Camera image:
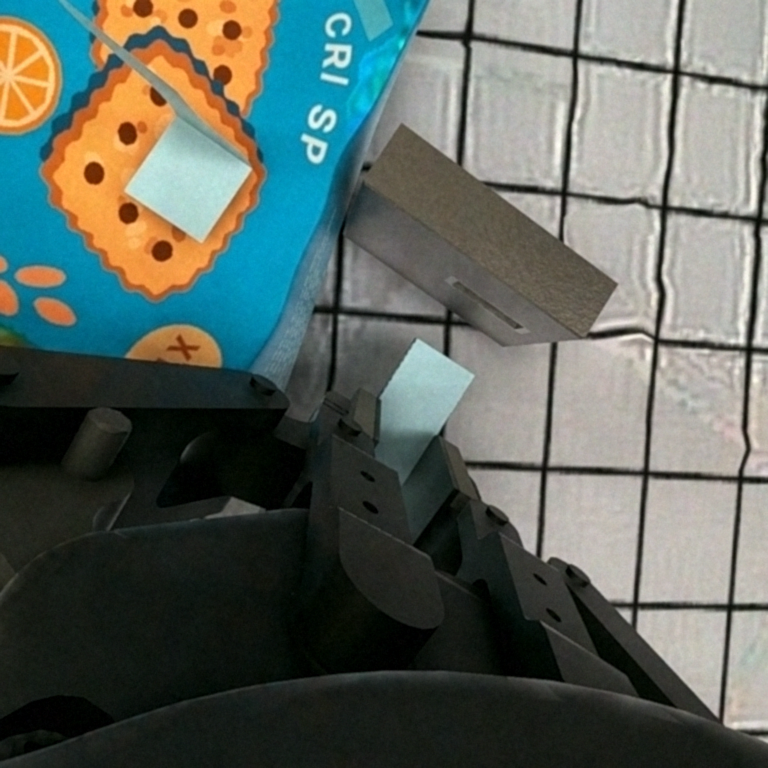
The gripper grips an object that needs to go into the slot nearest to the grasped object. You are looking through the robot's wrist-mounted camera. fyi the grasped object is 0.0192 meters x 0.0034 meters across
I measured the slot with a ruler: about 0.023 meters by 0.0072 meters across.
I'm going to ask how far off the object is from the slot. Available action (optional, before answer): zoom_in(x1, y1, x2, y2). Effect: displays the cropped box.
zoom_in(320, 230, 590, 500)
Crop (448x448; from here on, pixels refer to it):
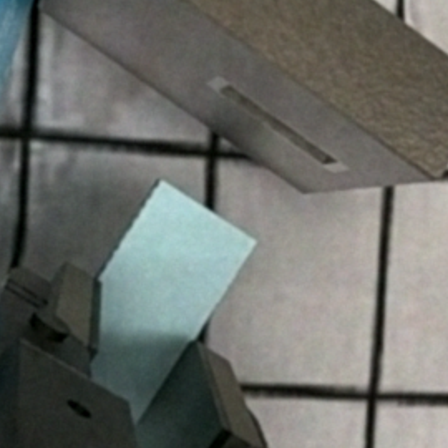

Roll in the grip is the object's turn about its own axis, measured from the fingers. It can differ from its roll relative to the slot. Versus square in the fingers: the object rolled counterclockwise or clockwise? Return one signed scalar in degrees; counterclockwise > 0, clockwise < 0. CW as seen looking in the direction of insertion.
-2

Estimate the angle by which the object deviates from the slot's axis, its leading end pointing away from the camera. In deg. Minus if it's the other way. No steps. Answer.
-6

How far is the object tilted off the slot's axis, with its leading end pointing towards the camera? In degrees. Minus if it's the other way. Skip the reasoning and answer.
6

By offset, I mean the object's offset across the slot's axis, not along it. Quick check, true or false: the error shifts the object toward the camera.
True

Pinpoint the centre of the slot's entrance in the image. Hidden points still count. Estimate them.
[277, 125]

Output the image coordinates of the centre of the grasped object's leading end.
[207, 210]

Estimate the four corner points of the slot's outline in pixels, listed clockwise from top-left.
[217, 90], [229, 84], [339, 162], [323, 164]

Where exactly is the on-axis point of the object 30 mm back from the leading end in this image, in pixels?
[110, 363]

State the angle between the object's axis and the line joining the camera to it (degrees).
87°

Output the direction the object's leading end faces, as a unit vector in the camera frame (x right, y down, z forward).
[0.53, -0.84, -0.04]

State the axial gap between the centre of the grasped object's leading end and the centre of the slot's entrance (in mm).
19.5 mm

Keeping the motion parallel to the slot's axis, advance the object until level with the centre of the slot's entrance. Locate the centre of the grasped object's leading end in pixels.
[271, 111]

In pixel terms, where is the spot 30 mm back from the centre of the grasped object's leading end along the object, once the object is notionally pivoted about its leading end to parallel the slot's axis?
[108, 364]

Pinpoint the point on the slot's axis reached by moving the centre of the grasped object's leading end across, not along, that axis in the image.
[216, 221]
